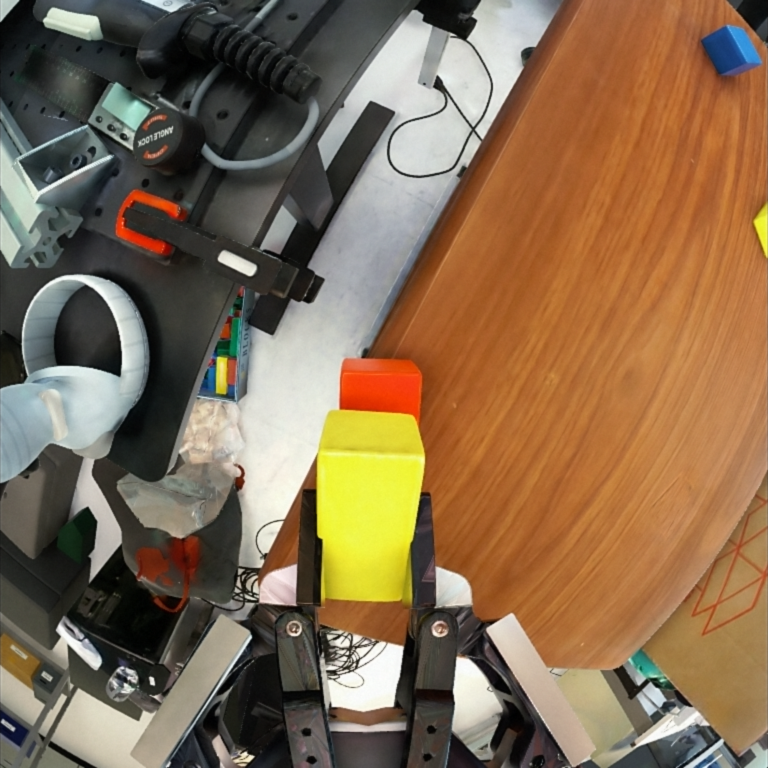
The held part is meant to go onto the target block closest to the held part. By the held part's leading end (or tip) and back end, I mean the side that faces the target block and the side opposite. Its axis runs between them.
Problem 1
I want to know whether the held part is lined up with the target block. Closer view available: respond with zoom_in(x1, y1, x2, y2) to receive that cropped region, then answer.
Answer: zoom_in(180, 320, 480, 620)
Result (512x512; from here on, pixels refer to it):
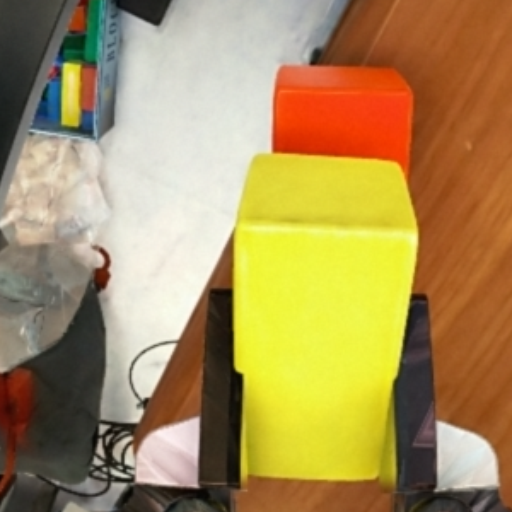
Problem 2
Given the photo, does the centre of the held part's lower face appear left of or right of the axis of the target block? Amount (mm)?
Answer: 5 mm left
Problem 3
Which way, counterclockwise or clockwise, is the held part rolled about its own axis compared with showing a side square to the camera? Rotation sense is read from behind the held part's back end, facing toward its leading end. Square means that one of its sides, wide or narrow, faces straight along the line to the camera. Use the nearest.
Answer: clockwise
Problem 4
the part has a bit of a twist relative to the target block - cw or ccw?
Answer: cw
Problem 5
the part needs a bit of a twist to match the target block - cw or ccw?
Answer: ccw
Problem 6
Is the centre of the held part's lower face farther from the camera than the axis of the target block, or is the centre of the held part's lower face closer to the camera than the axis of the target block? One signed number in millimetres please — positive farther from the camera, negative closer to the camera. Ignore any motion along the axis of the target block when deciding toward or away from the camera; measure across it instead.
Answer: +10
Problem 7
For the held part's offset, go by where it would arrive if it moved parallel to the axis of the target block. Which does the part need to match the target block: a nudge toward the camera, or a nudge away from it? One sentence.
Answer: It needs a nudge toward the camera.
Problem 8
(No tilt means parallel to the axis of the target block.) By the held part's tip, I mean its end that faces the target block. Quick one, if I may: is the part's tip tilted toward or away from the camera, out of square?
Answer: Toward
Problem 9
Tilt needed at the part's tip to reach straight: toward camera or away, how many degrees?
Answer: Away, 5°
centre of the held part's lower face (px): (317, 284)
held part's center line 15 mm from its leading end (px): (317, 326)
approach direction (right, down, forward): [-0.07, -0.23, 0.97]
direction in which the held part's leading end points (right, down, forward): [-0.04, -0.31, 0.95]
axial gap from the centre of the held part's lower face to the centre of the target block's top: 8 mm
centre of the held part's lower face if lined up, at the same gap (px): (339, 240)
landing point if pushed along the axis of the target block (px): (316, 266)
